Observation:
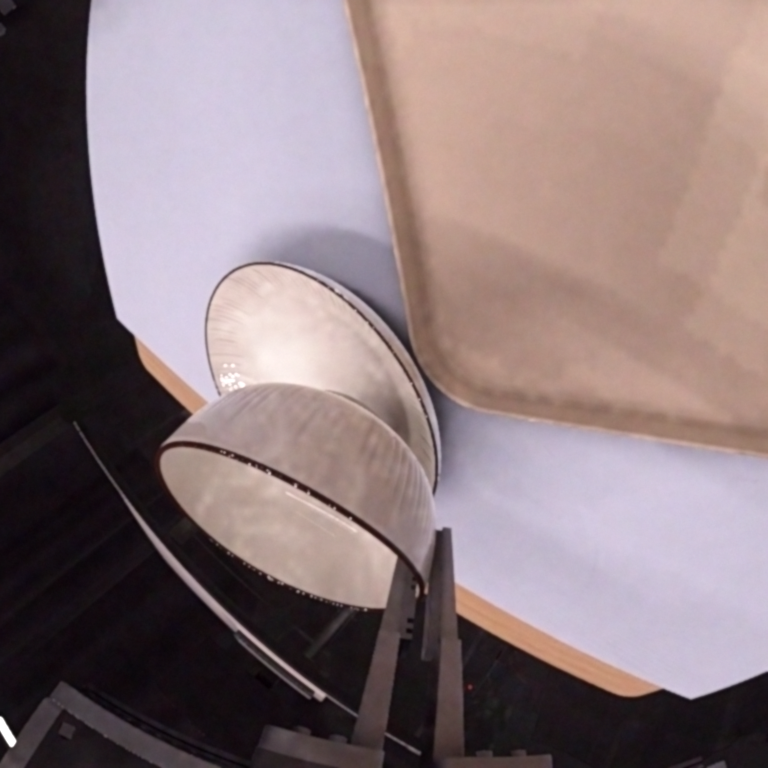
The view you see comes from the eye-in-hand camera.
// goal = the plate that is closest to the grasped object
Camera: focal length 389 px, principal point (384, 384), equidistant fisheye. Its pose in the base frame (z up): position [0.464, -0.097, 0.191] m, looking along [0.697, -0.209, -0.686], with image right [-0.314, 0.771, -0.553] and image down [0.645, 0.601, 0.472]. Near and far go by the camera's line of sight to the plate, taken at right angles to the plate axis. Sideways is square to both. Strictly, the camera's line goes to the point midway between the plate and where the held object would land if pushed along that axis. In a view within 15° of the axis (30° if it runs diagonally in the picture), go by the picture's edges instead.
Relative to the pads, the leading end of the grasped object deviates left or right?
right
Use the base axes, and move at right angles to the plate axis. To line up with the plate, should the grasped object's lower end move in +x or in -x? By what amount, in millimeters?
+x, 31 mm
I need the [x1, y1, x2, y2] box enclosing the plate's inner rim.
[205, 265, 434, 530]
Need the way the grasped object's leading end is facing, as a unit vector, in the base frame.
[-0.01, -0.28, -0.96]
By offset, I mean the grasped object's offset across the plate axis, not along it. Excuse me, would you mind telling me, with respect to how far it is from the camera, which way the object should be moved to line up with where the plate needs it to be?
Farther from the camera
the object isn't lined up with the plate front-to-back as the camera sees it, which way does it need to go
back, away from the camera
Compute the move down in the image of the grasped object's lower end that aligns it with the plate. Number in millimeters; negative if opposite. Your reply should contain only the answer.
-21
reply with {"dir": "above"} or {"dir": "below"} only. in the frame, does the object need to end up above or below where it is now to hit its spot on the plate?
{"dir": "above"}
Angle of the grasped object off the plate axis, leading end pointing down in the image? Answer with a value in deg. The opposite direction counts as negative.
-15.4
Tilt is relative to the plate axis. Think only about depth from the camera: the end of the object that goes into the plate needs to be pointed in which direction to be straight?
Toward the camera
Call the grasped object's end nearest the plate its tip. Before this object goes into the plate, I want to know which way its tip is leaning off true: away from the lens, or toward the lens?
Away from the lens
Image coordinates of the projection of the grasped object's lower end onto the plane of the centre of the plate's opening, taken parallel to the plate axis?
(353, 421)
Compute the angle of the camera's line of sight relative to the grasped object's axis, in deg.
53.9 degrees
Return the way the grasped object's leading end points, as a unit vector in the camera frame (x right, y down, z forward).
[0.32, -0.63, 0.71]
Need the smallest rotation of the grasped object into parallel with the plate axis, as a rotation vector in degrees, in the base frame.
[16, 0, 0]
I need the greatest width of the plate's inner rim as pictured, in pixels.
306 px
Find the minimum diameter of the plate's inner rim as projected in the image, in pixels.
169 px
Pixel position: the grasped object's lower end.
(341, 432)
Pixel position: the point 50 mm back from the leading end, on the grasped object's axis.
(293, 518)
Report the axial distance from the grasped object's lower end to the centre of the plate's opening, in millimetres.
10 mm
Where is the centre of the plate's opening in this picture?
(297, 416)
